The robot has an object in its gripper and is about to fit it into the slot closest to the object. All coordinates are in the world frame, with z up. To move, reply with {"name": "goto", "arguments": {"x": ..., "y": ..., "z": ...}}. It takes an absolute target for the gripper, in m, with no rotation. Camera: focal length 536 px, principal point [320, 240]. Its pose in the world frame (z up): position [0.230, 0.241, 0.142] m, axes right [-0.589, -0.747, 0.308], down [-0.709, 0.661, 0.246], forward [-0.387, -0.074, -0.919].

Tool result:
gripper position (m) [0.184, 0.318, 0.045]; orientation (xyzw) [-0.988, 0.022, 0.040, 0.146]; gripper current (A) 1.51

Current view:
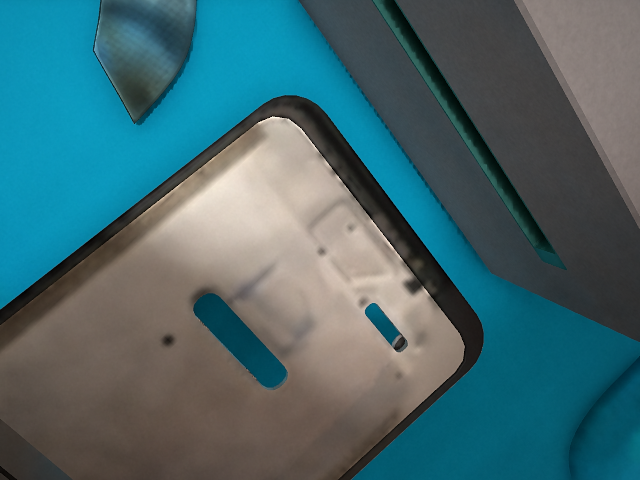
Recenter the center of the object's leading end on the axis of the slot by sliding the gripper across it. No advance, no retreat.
{"name": "goto", "arguments": {"x": 0.193, "y": 0.318, "z": 0.048}}
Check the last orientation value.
[-0.988, 0.022, 0.040, 0.146]
